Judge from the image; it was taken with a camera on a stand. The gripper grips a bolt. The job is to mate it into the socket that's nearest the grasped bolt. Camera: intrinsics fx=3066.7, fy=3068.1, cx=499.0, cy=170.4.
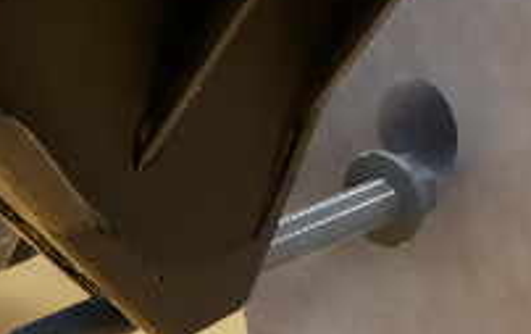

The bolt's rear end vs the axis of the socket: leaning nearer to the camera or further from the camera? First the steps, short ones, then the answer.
Leading end at (415, 185)
50 mm back along its center line: (91, 324)
If it were straight, that would be at (62, 296)
The difference has a component of 18.8 px nearer to the camera
At about 6.56 px/mm, that's 18.8 / 6.56 = 2.9 mm
Its rear end leans asin(2.9 / 50) = 3° that way, so its leading end points further from the camera
So: nearer

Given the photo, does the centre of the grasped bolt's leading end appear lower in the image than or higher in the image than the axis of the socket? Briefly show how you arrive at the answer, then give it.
Leading end at (415, 185), socket at (417, 129)
Gap along the axis ≈ 2.9 mm
Pushed straight in, it lands at (434, 179)
Its miss has a component of 52.7 px toward the bottom of the picture
Scale that way ≈ 9.26 px/mm
Offset = 52.7 / 9.26 = 5.7 mm
So: lower

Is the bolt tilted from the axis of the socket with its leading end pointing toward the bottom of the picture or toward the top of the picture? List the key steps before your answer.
Leading end at (415, 185)
50 mm back along its center line: (91, 324)
If it were straight, that would be at (62, 296)
The difference has a component of 34.4 px toward the bottom of the picture
At about 10.5 px/mm, that's 34.4 / 10.5 = 3.3 mm
Its rear end leans asin(3.3 / 50) = 4° that way, so its leading end points toward the top of the picture
So: up

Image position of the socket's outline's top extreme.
(401, 77)

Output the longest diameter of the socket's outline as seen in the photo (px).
109 px

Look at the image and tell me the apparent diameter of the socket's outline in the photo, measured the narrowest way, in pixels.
77 px

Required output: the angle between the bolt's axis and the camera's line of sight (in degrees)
42°

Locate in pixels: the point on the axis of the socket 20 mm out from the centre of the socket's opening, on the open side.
(286, 168)

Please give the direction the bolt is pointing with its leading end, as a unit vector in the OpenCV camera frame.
[0.60, -0.26, 0.76]
